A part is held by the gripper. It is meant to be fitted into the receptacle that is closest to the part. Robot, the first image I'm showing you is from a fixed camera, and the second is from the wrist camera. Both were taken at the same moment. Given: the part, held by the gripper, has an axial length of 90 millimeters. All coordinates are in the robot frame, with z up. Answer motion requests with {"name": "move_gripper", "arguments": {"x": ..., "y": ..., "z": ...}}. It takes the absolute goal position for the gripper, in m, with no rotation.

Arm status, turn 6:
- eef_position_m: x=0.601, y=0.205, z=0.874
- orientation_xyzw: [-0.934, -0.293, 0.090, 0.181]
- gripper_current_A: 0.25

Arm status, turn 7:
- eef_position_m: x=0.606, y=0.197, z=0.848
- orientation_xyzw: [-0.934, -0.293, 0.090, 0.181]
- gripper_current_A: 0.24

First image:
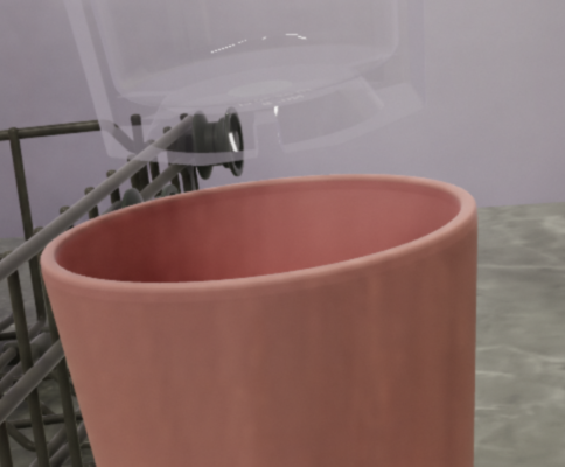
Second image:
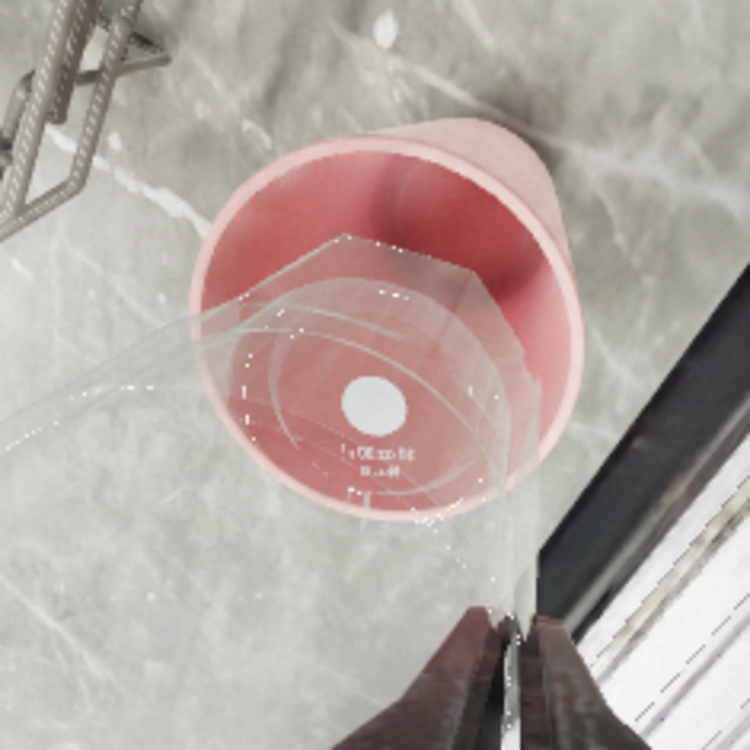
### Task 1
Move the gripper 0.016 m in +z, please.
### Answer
{"name": "move_gripper", "arguments": {"x": 0.606, "y": 0.197, "z": 0.864}}
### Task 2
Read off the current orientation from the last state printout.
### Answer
[-0.934, -0.293, 0.090, 0.181]
